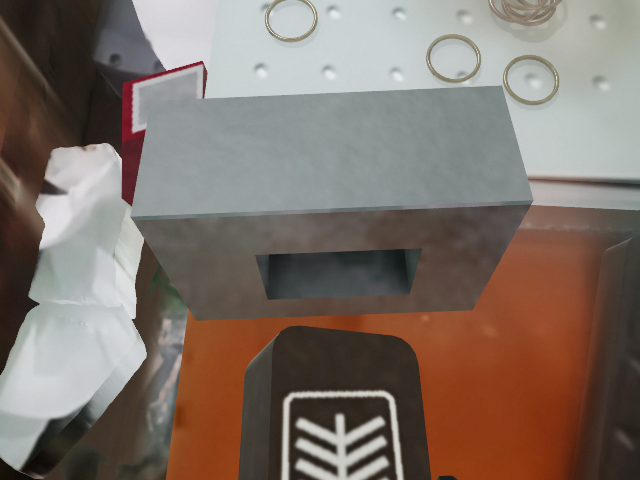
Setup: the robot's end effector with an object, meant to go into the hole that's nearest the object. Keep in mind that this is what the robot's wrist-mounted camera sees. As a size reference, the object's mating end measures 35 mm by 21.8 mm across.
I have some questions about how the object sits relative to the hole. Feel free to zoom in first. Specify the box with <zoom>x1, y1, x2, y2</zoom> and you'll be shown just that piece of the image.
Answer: <zoom>140, 100, 510, 470</zoom>
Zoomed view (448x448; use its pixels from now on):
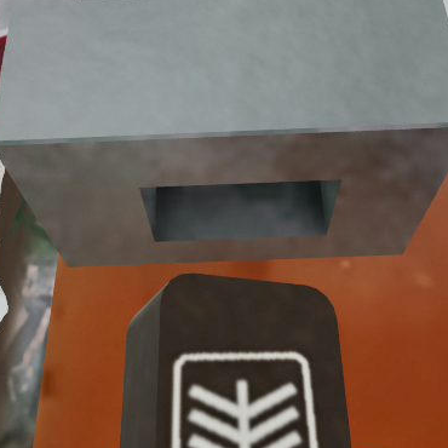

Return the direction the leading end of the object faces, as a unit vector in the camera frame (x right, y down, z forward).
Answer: [-0.03, -0.88, 0.48]

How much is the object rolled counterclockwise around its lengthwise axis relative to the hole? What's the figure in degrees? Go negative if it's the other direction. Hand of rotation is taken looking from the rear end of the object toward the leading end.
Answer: -24.1

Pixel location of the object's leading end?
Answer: (228, 296)

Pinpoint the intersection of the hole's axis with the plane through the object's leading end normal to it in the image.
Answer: (244, 296)

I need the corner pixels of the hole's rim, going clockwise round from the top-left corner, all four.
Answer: (139, 187), (341, 179), (326, 235), (154, 241)

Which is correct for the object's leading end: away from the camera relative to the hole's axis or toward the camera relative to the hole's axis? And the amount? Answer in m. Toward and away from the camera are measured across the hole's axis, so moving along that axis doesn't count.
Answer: toward, 0.0001 m

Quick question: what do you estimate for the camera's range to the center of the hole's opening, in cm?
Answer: 13.7 cm

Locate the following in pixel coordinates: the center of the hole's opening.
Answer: (240, 213)

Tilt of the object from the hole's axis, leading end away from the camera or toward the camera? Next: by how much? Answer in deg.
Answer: toward, 1.4 degrees

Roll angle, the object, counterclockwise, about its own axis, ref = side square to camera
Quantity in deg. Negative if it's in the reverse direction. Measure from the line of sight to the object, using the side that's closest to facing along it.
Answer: -23.8

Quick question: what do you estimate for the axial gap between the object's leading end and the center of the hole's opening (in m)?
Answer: 0.0182 m

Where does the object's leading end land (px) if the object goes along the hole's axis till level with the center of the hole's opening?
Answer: (225, 213)
